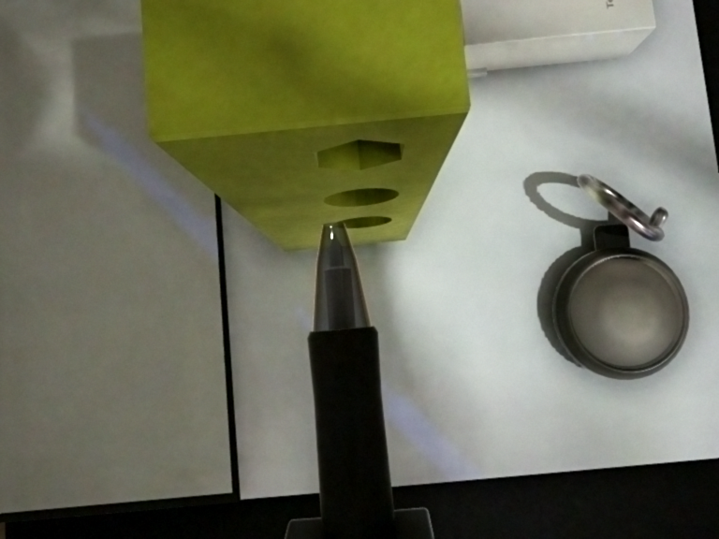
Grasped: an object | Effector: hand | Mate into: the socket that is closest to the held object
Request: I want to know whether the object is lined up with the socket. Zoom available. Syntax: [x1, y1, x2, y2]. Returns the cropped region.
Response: [120, 10, 550, 440]
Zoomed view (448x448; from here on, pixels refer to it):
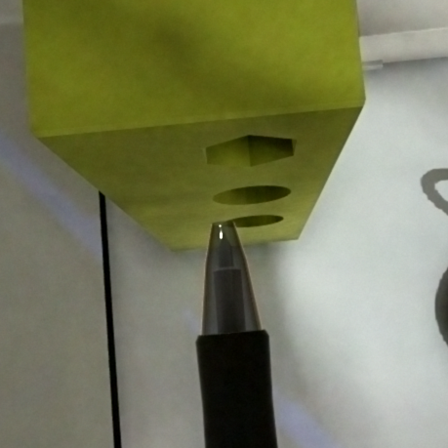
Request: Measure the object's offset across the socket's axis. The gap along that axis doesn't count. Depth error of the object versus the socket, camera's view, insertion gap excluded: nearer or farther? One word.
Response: nearer
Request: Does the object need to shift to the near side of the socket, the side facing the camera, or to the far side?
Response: far
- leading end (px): x=222, y=223
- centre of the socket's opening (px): x=251, y=195
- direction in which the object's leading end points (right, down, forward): [-0.09, -0.99, 0.09]
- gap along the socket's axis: 0.5 cm
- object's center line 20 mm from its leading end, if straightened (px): x=234, y=352
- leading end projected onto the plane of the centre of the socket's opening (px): x=220, y=193
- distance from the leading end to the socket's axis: 0.6 cm
